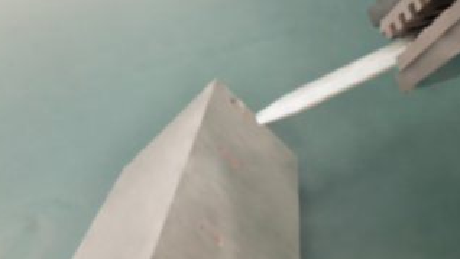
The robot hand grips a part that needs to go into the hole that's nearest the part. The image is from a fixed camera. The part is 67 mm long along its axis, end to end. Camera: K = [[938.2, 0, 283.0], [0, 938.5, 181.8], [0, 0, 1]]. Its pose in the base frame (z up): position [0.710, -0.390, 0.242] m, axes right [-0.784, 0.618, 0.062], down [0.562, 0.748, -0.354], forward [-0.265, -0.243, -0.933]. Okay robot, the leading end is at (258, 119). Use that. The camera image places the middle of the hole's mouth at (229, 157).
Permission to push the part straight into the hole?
Not yet. Swing the part's back end 17° toward the top of the picture and 8° to the far side, pivoting on its leading end. Move the part 1.5 mm toward the bottom of the picture. Then slide it straight in.
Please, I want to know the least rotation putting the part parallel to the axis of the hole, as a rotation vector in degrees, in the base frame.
[9, -2, 16]
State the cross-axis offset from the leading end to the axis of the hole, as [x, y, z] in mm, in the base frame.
[0.1, 1.6, 0.2]
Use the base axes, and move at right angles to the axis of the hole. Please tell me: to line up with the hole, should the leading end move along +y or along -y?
+y
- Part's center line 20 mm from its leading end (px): (346, 77)
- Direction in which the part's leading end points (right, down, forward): [-0.86, 0.39, 0.32]
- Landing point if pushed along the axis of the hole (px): (224, 151)
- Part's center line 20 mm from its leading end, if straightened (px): (330, 50)
